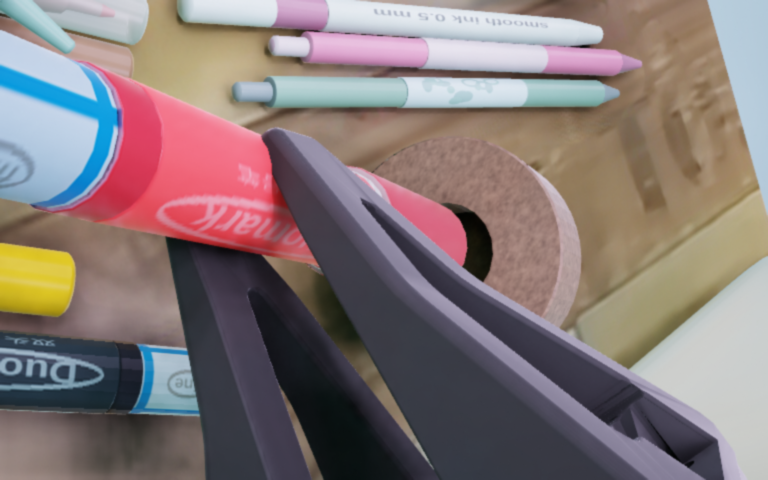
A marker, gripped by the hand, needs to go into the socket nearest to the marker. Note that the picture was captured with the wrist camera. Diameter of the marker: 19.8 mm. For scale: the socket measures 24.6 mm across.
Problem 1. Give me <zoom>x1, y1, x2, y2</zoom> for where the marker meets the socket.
<zoom>370, 150, 610, 390</zoom>
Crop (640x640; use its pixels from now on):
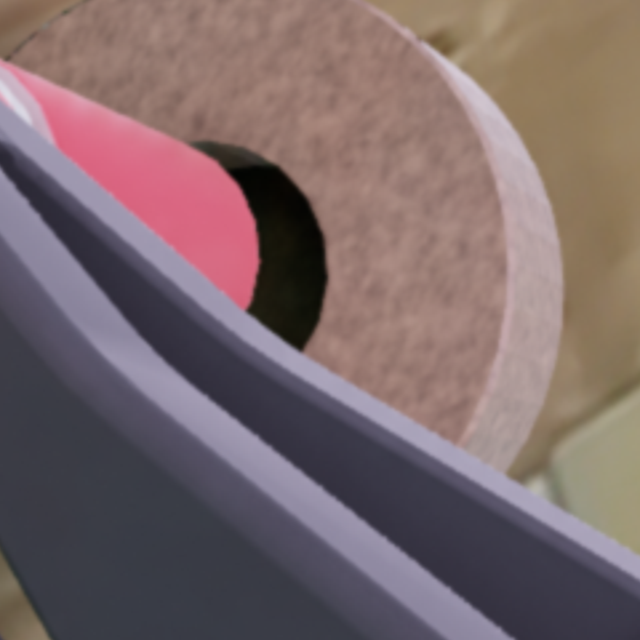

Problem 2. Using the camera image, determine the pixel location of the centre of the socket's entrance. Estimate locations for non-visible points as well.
(196, 275)

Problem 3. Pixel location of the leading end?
(146, 259)

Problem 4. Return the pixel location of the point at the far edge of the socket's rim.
(76, 238)

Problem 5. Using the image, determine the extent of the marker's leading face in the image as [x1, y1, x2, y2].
[34, 140, 262, 380]

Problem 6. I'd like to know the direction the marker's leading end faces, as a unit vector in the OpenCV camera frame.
[0.38, 0.11, 0.92]

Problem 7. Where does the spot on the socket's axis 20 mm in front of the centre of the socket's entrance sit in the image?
(115, 250)

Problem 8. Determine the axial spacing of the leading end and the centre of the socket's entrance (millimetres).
22.1 mm

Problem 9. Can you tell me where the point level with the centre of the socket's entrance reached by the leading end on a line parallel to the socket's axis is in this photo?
(233, 286)

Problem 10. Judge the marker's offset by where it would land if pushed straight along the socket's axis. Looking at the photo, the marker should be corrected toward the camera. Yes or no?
No

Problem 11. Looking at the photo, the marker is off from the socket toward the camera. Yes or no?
Yes

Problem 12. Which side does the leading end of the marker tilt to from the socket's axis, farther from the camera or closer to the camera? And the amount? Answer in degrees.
Farther, 1°
